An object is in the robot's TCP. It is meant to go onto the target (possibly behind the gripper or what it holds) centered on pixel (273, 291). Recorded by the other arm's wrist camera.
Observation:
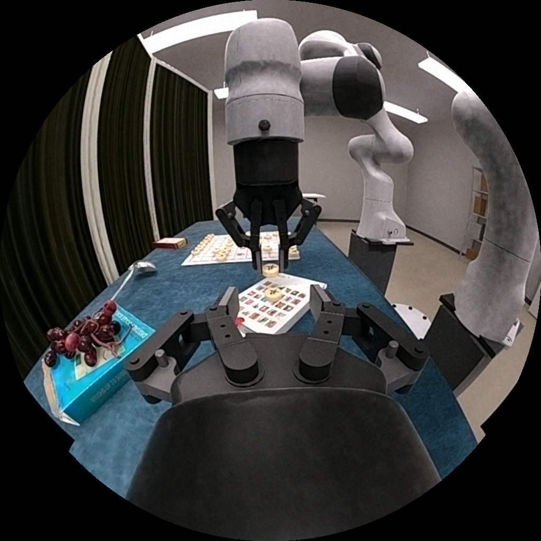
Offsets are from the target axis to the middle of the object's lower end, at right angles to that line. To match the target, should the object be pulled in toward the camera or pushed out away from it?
Pulled in

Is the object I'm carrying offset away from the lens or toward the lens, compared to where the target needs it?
It's offset away from the lens.

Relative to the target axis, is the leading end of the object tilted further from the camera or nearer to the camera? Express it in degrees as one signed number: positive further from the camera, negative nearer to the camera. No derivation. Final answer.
4.9

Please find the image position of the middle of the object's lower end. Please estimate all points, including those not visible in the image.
[270, 273]

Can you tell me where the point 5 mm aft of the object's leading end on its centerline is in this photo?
[270, 270]

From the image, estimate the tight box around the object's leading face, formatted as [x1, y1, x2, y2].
[262, 268, 279, 278]

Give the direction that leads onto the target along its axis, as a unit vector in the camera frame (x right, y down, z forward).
[0.03, 0.90, 0.44]

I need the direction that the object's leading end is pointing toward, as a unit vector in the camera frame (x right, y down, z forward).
[0.03, 0.86, 0.51]

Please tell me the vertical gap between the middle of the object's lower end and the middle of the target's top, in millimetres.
21.7

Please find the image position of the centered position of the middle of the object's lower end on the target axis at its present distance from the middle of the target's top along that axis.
[272, 278]

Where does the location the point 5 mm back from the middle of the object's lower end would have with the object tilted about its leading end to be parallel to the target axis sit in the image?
[270, 270]

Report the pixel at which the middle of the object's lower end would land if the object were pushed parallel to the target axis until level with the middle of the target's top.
[271, 285]
